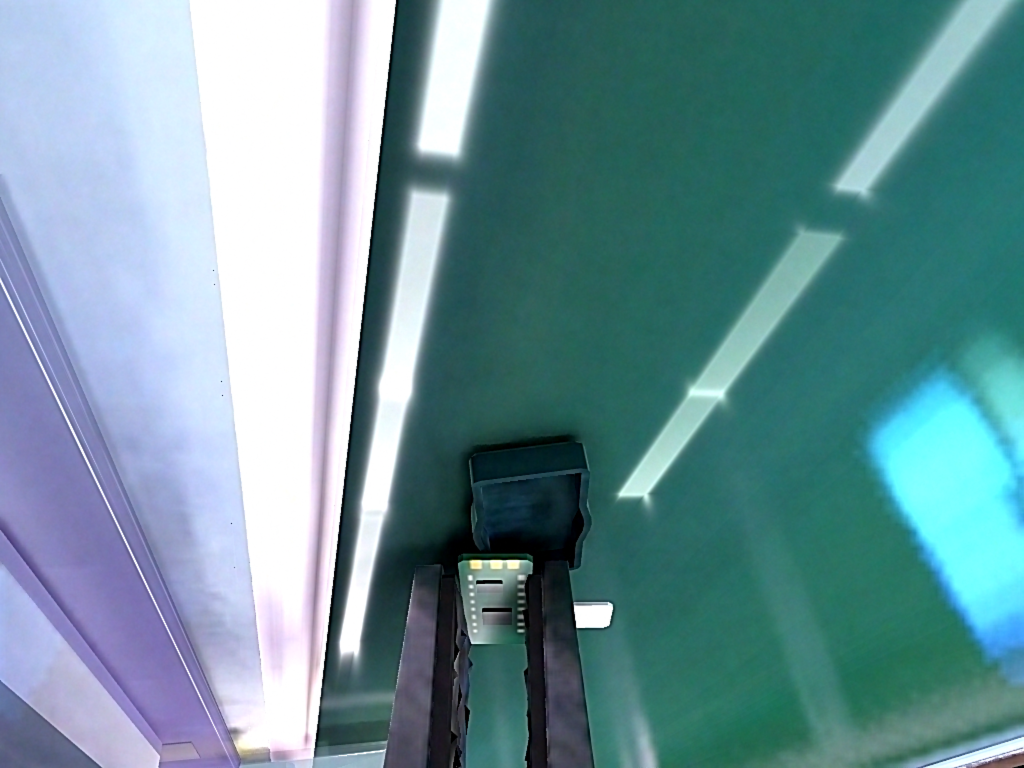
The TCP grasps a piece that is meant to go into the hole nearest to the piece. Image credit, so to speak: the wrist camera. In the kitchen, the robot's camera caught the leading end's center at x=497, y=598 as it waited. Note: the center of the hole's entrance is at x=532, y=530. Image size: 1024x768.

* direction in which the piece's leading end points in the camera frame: [0.00, -0.73, 0.69]
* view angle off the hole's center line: 65 deg
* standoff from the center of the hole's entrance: 2.4 mm
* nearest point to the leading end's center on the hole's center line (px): x=535, y=546
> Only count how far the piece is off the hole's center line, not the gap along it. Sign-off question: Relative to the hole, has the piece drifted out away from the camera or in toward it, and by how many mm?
Out away from the camera, 18.3 mm
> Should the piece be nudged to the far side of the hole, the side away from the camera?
No
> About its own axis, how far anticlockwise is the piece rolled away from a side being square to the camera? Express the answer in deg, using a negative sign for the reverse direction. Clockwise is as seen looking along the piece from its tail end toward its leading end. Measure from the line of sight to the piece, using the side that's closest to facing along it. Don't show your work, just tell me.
1
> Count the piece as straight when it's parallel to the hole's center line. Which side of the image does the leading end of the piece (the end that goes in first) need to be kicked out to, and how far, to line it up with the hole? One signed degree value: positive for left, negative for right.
7°
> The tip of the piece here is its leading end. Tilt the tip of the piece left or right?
Left
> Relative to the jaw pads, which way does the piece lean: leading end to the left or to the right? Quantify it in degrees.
0 deg
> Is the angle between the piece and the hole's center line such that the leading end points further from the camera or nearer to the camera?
further
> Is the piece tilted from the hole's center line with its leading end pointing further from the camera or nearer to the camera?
further
